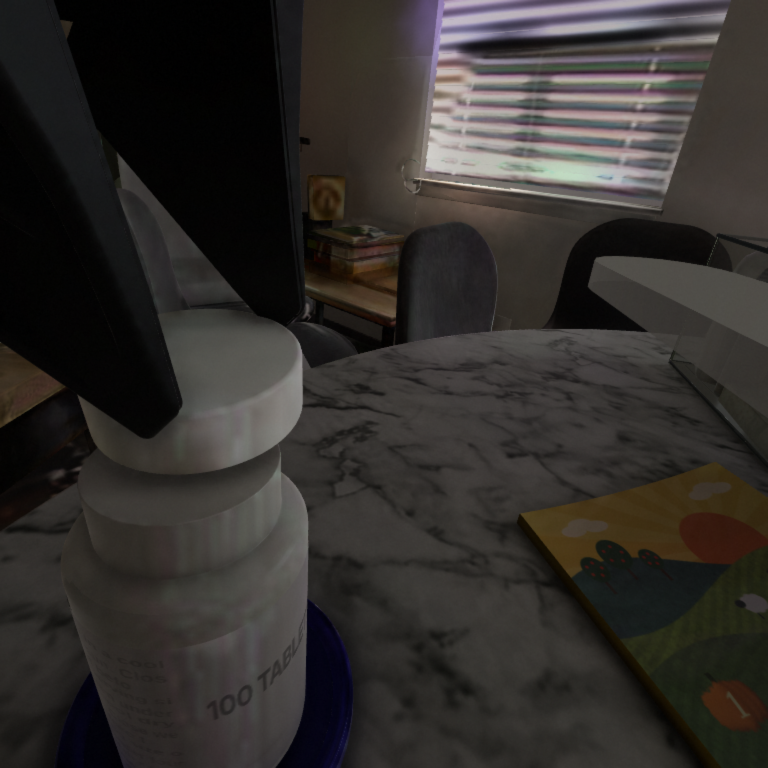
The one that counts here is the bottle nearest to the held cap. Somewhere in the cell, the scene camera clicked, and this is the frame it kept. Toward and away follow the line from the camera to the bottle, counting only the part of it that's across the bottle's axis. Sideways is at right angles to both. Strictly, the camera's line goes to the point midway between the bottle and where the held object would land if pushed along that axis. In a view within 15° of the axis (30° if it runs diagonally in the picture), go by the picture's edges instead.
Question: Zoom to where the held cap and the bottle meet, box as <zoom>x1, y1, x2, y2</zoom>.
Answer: <zoom>0, 150, 460, 610</zoom>
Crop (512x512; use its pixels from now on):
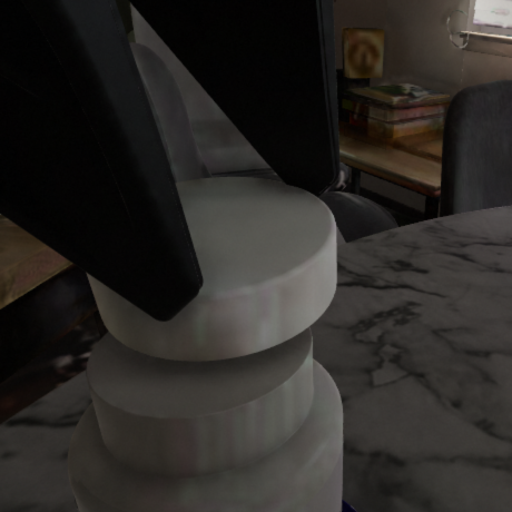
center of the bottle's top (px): [206, 343]
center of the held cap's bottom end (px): [226, 284]
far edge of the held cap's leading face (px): [217, 230]
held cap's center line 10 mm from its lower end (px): [219, 245]
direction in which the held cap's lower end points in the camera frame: [-0.07, 0.82, 0.56]
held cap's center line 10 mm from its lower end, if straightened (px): [221, 242]
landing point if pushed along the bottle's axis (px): [228, 306]
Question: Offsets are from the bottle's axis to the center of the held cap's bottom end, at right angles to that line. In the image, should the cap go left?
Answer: Yes
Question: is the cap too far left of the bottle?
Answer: no
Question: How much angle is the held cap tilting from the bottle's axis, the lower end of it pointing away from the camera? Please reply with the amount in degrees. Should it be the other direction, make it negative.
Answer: 6.2
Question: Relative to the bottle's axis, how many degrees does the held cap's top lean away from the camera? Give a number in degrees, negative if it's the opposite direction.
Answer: -6.2
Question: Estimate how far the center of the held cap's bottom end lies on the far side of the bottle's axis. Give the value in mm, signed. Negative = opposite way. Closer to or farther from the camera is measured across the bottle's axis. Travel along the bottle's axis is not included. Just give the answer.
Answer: 13
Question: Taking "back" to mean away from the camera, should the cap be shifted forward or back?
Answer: forward
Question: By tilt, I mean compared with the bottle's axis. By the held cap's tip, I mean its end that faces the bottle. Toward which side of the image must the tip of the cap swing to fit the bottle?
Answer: Left
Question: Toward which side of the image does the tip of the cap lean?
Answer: Right
